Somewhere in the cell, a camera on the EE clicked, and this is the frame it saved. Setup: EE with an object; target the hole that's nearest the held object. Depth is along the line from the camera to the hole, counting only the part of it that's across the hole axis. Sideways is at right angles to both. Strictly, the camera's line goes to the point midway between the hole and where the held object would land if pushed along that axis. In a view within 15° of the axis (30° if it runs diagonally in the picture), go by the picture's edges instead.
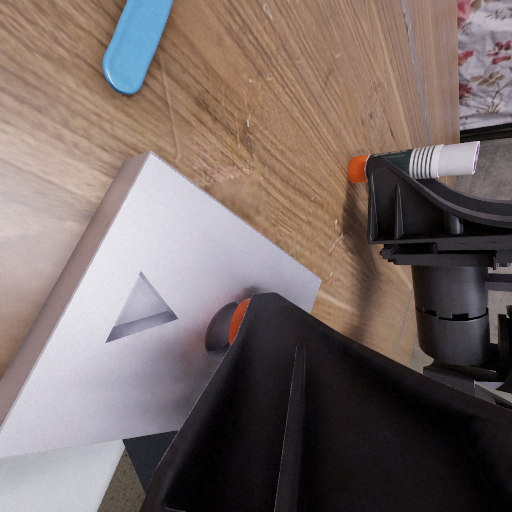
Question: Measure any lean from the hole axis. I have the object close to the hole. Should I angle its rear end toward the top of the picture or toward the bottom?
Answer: Bottom

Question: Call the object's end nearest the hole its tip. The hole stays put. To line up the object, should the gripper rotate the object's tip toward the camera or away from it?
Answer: Rotate the tip 9° away from the camera.

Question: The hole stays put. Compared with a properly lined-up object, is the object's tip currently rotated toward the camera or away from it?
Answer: The tip is rotated 9° toward the camera.

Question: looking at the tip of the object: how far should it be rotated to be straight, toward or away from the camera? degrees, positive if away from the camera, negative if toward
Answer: +9°

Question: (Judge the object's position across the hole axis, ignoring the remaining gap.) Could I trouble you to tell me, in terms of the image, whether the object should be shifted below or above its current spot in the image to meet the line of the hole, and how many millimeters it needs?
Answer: Below, 5.7 mm
